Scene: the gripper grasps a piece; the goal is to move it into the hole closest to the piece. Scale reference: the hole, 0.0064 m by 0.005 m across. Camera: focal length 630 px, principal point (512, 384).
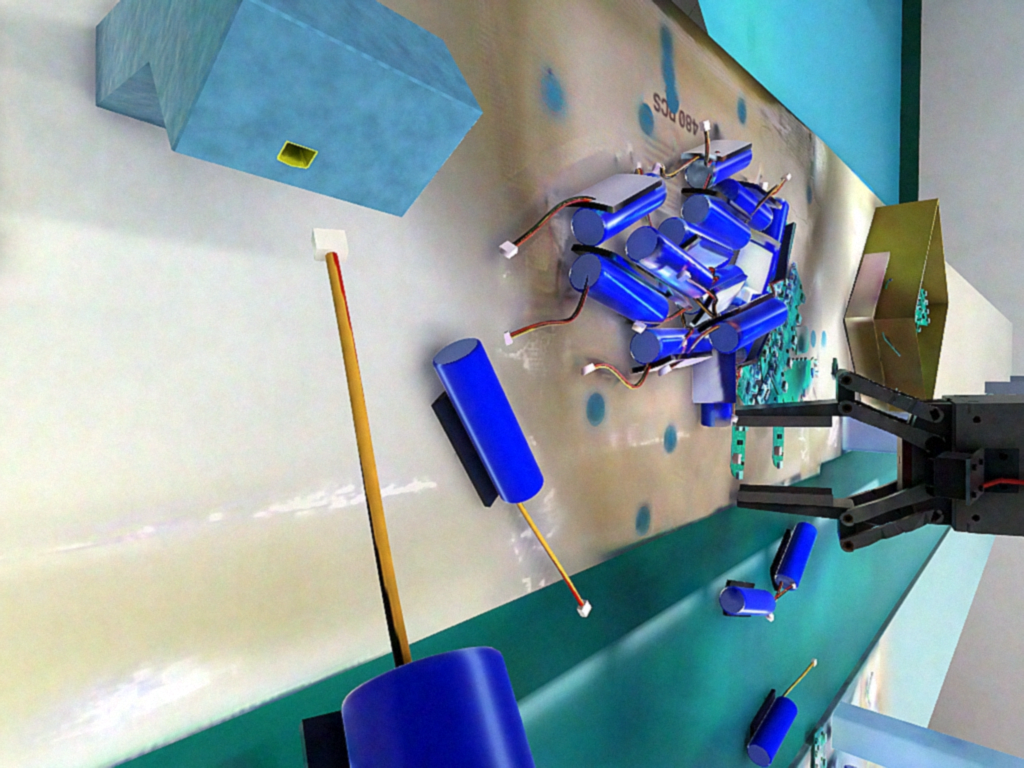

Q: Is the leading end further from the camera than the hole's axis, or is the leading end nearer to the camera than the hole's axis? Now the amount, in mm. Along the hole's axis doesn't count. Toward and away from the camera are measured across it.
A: Nearer, 6 mm
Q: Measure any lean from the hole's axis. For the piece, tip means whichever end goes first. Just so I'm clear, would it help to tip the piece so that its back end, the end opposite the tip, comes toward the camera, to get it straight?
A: No
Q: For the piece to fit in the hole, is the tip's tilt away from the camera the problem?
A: Yes
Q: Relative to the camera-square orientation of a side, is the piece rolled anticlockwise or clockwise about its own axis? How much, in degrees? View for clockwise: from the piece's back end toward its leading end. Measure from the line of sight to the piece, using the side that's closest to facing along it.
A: Clockwise, 16.6°
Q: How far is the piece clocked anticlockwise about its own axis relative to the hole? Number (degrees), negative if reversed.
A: 19.6
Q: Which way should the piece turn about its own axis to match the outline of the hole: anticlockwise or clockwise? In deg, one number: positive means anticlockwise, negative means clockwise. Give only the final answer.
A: -19.6
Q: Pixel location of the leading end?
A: (327, 235)
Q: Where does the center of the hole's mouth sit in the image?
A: (296, 156)
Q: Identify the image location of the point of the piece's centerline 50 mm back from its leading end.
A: (381, 471)
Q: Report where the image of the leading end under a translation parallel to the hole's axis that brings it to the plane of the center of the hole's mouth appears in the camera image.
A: (289, 131)
